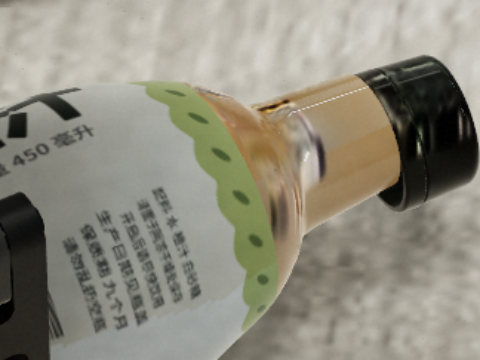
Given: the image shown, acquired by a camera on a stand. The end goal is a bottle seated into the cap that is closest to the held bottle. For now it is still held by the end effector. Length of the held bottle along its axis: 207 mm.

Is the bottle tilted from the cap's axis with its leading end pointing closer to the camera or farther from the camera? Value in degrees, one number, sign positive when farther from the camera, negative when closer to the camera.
+4
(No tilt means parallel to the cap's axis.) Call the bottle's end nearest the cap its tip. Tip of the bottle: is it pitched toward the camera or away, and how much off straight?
Away, 4°
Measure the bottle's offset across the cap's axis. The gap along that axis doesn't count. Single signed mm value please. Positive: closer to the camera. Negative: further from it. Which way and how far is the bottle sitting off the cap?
6.2
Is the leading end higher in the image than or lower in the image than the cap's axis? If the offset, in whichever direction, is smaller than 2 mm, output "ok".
higher
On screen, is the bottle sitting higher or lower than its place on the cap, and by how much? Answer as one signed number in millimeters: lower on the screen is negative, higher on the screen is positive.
+3.5 mm
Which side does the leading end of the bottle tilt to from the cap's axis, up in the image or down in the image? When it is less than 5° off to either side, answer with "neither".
neither
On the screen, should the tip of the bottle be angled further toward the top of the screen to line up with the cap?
No
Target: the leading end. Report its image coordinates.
(368, 129)
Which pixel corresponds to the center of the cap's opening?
(374, 144)
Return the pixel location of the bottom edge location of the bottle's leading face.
(392, 185)
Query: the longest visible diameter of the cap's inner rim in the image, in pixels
131 px
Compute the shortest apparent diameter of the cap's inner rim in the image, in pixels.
39 px
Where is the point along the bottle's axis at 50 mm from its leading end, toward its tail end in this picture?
(166, 218)
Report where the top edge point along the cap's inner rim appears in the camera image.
(352, 82)
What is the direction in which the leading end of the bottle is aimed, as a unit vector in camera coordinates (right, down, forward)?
[0.85, -0.38, 0.36]
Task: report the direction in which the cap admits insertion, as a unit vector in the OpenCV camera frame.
[0.90, -0.33, 0.29]
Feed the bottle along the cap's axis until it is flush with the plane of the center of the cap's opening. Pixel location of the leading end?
(377, 126)
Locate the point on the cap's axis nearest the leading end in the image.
(366, 147)
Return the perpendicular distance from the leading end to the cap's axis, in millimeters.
7.2 mm
